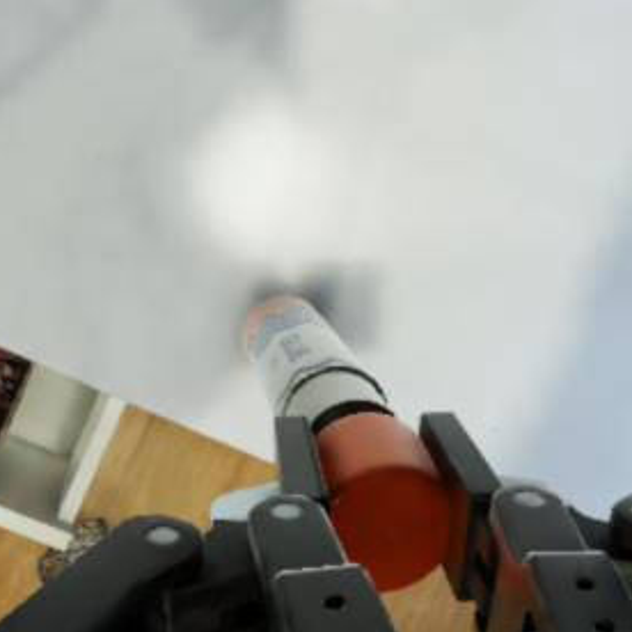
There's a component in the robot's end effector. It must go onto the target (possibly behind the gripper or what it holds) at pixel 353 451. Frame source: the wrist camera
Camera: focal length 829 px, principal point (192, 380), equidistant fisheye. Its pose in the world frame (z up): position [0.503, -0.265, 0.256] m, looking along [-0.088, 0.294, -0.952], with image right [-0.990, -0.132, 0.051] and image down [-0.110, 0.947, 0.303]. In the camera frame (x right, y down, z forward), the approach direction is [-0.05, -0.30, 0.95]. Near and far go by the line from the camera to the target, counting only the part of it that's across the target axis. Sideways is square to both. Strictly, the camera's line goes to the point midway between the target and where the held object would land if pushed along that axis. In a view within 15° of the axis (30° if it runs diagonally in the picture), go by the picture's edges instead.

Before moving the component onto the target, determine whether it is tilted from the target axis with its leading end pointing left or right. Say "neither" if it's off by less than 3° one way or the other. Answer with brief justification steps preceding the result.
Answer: Leading end at (364, 473)
20 mm back along its center line: (382, 522)
If it were straight, that would be at (390, 518)
The difference has a component of 9.1 px left
At about 5.47 px/mm, that's 9.1 / 5.47 = 1.7 mm
Its tail end leans asin(1.7 / 20) = 5° that way, so its leading end points right
=> Right

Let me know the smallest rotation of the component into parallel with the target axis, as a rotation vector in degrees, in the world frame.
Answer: [3, -4, 0]

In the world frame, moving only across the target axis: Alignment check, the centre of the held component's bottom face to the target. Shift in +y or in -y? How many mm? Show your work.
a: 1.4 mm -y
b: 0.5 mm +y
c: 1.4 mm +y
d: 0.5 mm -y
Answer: Move right ≈ 0.4 mm, along [-0.77, -0.64, 0.00]
Move away from the camera ≈ -1.5 mm, along [-0.64, 0.77, 0.00]
y: 0.4 × -0.64 + -1.5 × 0.77 = -1.4 mm
=> a

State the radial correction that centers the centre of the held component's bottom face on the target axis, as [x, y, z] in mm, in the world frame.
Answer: [0.6, -1.4, 0.0]

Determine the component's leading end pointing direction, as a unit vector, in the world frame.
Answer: [-0.06, -0.05, -1.00]
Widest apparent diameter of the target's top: 110 px
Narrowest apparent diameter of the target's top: 97 px
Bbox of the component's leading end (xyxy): [298, 413, 428, 530]
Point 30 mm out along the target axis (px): (391, 515)
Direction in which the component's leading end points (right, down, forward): [0.02, -0.34, 0.94]
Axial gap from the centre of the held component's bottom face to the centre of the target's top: 8.2 mm
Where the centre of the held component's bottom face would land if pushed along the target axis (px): (355, 458)
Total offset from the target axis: 1.5 mm
